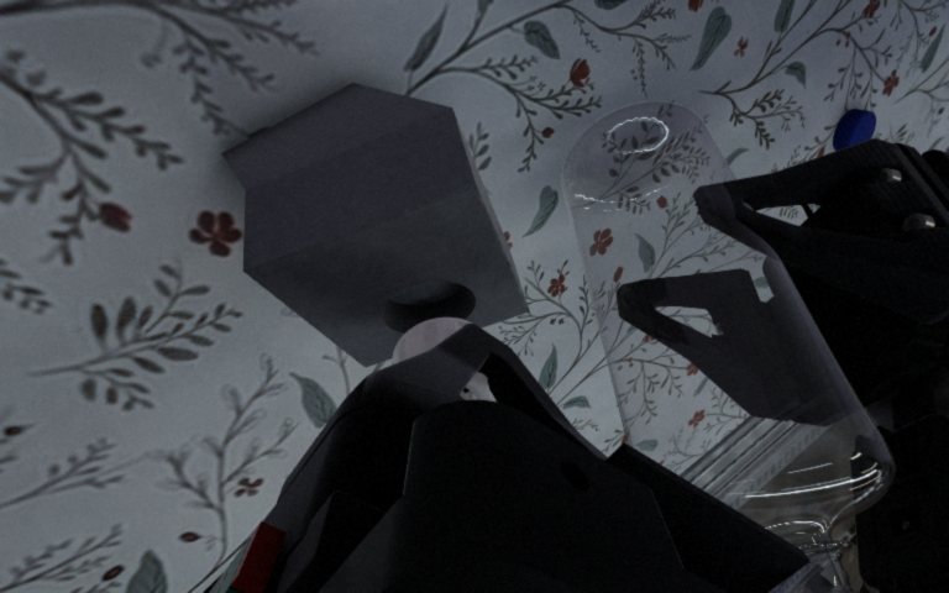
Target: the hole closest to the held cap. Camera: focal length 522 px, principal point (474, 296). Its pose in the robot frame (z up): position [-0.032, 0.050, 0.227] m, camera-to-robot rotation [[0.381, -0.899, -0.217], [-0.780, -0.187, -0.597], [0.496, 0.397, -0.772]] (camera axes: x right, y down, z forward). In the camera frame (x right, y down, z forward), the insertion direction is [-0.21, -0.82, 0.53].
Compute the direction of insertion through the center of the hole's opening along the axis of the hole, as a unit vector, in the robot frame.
[0.54, 0.00, -0.84]
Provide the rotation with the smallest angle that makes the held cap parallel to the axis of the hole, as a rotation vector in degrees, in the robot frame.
[15, -18, 9]
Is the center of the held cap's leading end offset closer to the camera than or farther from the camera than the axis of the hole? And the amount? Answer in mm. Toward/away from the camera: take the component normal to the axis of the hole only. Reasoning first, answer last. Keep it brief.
Leading end at (443, 359), hole at (429, 309)
Gap along the axis ≈ 19.5 mm
Pushed straight in, it lands at (431, 301)
Its miss has a component of 7.6 px closer to the camera
Scale that way ≈ 1.78 px/mm
Offset = 7.6 / 1.78 = 4.3 mm
Answer: closer, 4.3 mm
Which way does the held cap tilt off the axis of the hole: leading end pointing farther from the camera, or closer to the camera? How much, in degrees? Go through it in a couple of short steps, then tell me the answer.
If it were straight, the held cap would be seen about 64° from end-on
It's seen about 38° from end-on
Its tail end leans 64 - 38 = 26° closer to the camera, so its leading end points farther from the camera
Answer: farther, 26°
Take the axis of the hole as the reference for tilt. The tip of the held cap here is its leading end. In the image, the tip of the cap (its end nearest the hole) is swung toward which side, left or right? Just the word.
right
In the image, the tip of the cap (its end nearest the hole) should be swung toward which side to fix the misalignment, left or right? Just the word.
left
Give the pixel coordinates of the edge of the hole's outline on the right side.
(475, 300)
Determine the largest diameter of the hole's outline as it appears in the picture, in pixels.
95 px
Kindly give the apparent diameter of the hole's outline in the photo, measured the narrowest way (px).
50 px
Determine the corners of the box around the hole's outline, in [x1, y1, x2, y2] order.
[381, 281, 475, 334]
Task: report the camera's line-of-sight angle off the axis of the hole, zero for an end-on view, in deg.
58°
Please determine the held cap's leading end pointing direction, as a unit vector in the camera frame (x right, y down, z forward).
[-0.15, -0.52, 0.84]
